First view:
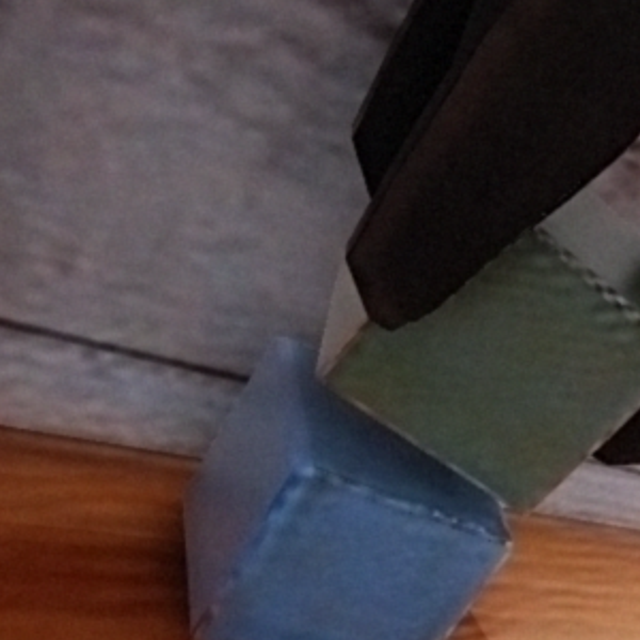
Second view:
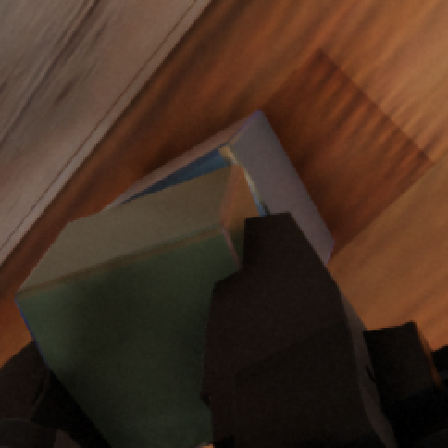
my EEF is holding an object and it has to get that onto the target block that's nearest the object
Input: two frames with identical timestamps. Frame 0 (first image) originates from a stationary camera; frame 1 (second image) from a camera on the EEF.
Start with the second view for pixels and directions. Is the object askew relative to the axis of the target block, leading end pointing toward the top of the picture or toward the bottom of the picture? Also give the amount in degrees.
0°
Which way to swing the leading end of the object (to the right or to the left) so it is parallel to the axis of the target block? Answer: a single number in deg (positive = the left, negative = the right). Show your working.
Leading end at (184, 277)
20 mm back along its center line: (167, 330)
If it were straight, that would be at (147, 327)
The difference has a component of 20.2 px to the right
At about 6.88 px/mm, that's 20.2 / 6.88 = 2.9 mm
Its back end leans asin(2.9 / 20) = 8° that way, so its leading end points to the left
So: -8
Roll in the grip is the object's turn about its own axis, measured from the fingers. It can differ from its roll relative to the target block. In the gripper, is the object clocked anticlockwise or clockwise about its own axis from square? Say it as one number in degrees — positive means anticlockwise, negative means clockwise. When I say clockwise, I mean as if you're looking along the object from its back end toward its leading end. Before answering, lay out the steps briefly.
Across its leading end, its midline runs from (100, 303) to (273, 248)
Square in the fingers, that would run from (109, 318) to (265, 231)
So it's rolled about 11° clockwise
So: -11
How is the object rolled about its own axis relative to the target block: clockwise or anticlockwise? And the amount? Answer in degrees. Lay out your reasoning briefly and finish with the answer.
Across its leading end, its midline runs from (100, 303) to (273, 248)
Matched to the target block, that would run from (109, 318) to (265, 232)
So it's rolled about 11° clockwise
So: 11° clockwise
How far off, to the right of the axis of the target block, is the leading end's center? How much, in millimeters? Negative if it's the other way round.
0.0
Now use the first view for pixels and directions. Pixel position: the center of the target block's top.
(398, 437)
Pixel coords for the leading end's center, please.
(429, 391)
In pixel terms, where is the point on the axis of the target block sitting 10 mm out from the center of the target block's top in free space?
(438, 377)
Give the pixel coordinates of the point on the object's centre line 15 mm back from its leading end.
(506, 309)
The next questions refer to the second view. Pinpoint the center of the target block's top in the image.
(196, 261)
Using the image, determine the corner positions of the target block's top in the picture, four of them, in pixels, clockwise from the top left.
(81, 225), (225, 141), (316, 299), (170, 366)
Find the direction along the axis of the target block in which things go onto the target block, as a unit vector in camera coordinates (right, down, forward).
[0.28, -0.43, 0.86]
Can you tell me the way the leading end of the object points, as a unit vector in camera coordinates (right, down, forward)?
[0.13, -0.45, 0.88]
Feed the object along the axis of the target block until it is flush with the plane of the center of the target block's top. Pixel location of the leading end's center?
(196, 260)
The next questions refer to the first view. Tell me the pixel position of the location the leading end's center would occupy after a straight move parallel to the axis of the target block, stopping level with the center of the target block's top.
(399, 436)
